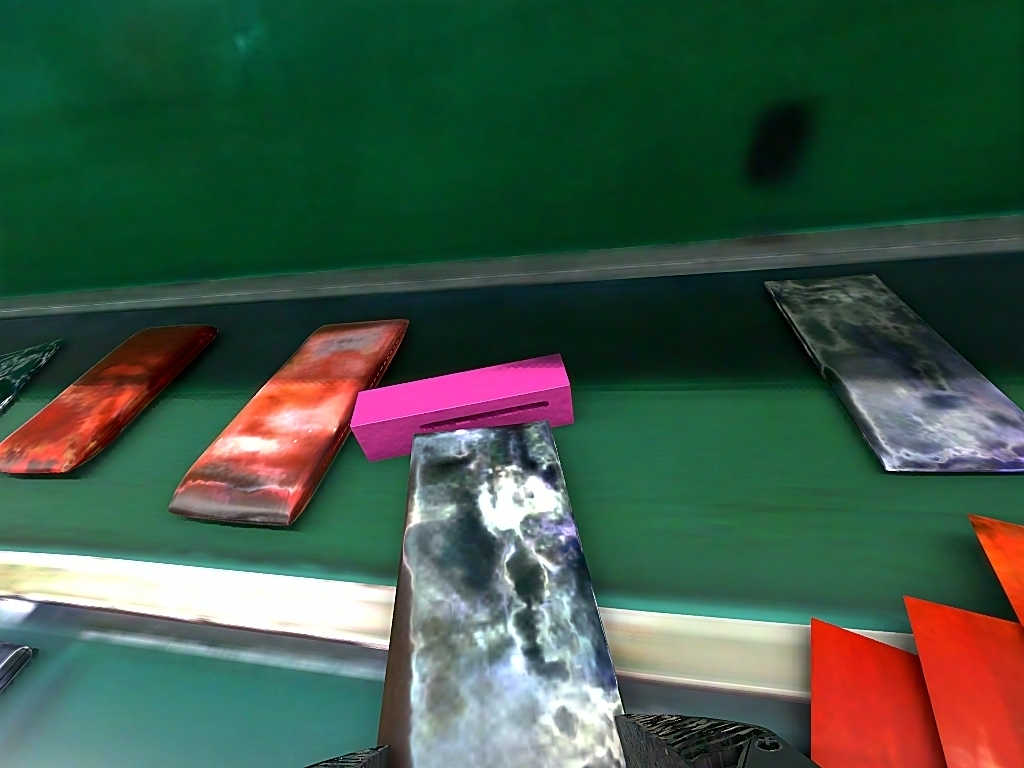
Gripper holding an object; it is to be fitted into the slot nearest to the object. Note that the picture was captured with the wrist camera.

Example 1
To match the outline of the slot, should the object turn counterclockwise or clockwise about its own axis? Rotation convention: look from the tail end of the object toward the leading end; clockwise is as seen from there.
Counterclockwise

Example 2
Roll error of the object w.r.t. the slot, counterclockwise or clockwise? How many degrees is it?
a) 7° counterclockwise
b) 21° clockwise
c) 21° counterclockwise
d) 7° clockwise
d

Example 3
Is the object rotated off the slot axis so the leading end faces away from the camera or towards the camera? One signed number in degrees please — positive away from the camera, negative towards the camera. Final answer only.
3

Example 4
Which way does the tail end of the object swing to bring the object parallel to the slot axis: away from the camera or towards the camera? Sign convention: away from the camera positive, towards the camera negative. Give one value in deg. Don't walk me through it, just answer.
3

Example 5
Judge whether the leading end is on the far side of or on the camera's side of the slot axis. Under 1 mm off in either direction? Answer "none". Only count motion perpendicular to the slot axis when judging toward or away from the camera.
Camera's side

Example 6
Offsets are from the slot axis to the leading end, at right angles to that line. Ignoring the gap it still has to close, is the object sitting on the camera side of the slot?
Yes
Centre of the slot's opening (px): [484, 416]
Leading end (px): [481, 427]
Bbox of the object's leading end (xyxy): [413, 418, 548, 434]
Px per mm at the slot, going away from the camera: 1.2
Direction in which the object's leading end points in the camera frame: [-0.10, -0.58, 0.81]

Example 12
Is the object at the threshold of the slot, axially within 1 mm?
No
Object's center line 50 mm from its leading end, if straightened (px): [486, 497]
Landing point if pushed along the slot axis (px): [480, 414]
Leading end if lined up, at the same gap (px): [485, 429]
